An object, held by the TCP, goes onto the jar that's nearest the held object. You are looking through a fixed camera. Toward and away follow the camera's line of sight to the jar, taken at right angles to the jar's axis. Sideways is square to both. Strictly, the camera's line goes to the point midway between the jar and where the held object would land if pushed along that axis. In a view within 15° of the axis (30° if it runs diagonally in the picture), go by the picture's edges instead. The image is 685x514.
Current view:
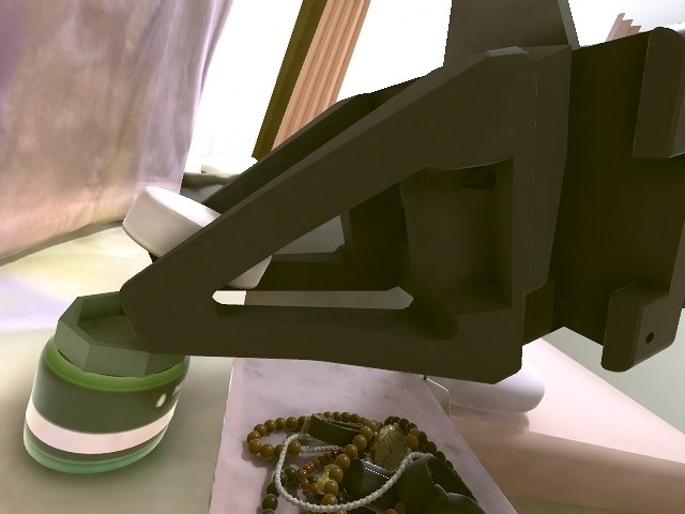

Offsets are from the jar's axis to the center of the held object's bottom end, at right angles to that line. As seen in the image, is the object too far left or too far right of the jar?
Too far right
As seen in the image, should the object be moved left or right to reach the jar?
Left
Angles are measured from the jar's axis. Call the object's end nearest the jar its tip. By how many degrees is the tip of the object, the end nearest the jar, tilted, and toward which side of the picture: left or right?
10° to the left
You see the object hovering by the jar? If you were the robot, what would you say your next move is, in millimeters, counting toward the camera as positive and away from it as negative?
+3.5 mm
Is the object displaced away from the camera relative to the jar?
Yes
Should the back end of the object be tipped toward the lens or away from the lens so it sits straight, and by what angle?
Toward the lens, 2°
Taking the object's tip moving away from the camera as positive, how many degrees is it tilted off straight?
-2°
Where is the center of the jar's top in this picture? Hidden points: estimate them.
(134, 317)
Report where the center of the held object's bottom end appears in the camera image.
(195, 254)
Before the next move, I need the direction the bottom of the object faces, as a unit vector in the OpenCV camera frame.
[-0.50, 0.86, 0.08]
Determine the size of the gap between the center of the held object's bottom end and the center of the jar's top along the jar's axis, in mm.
16.9
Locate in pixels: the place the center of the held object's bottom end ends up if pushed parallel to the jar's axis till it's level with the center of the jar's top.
(176, 317)
